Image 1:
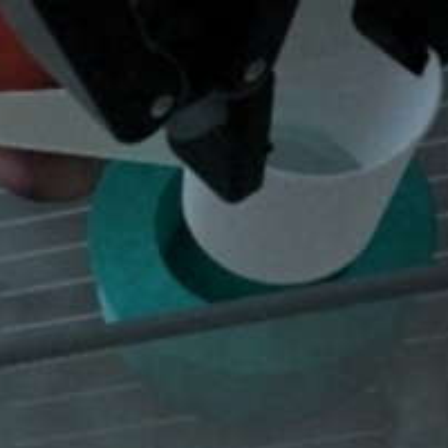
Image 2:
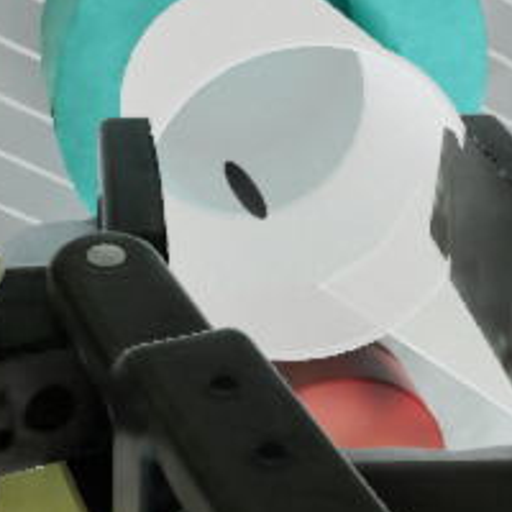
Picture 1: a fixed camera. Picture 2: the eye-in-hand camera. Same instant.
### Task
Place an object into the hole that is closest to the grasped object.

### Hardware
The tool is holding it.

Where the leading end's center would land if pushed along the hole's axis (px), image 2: [240, 95]
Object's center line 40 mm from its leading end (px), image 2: [289, 182]
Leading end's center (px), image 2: [245, 102]
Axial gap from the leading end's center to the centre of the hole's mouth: 3.3 mm
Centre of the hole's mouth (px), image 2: [274, 96]
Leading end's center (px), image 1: [278, 201]
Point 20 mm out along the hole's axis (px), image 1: [258, 177]
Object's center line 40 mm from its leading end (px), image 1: [307, 101]

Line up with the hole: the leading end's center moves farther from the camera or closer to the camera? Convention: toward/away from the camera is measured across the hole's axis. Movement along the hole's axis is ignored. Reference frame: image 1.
Closer

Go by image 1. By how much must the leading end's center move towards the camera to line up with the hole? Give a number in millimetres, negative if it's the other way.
3.9
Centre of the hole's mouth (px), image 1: [256, 221]
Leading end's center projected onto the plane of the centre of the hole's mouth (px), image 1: [278, 208]
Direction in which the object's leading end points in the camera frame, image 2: [-0.03, -0.35, 0.94]

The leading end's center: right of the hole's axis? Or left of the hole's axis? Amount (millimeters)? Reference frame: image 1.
Right, 4.7 mm

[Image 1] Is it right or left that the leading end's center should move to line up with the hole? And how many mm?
Left, 4.7 mm
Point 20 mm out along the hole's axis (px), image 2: [305, 139]

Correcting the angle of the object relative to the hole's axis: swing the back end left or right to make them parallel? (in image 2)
Right

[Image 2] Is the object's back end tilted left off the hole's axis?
Yes
